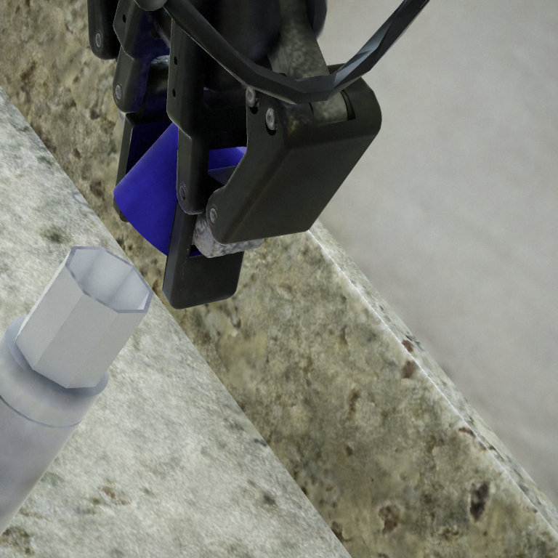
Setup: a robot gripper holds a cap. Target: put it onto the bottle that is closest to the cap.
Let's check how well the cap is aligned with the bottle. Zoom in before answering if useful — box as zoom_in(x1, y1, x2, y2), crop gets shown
zoom_in(0, 100, 260, 360)
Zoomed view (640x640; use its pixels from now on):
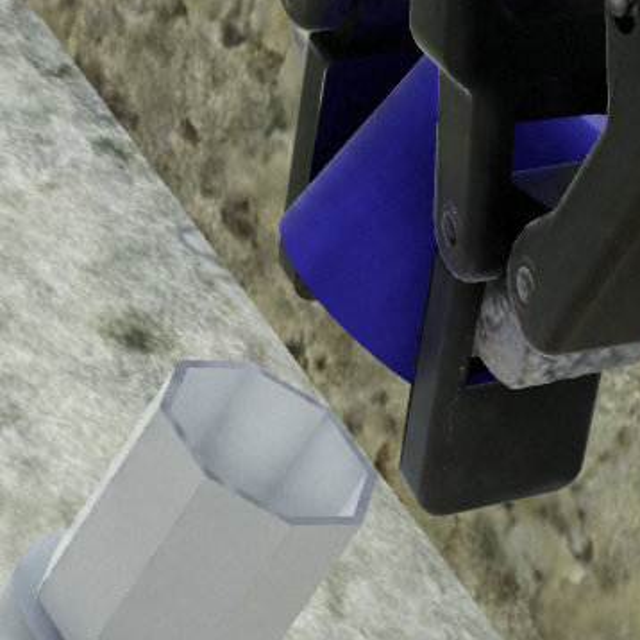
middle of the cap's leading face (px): (397, 313)
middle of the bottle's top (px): (270, 441)
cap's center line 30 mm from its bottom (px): (556, 131)
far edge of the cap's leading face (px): (419, 272)
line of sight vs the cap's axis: 72°
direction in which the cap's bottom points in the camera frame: [-0.65, 0.70, 0.29]
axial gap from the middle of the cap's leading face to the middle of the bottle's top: 2.14 cm
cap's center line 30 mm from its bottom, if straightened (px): (522, 125)
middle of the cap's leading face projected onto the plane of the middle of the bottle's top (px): (312, 440)
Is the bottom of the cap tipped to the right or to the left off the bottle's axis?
left
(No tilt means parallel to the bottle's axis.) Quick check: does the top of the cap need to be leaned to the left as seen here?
Yes.
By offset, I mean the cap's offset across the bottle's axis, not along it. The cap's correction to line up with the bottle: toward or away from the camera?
Toward
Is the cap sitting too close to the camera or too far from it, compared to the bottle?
Too far
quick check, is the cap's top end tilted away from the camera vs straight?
yes
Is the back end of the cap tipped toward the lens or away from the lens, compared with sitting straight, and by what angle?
Away from the lens, 10°
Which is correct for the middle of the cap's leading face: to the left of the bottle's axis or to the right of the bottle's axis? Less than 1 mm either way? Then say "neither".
right
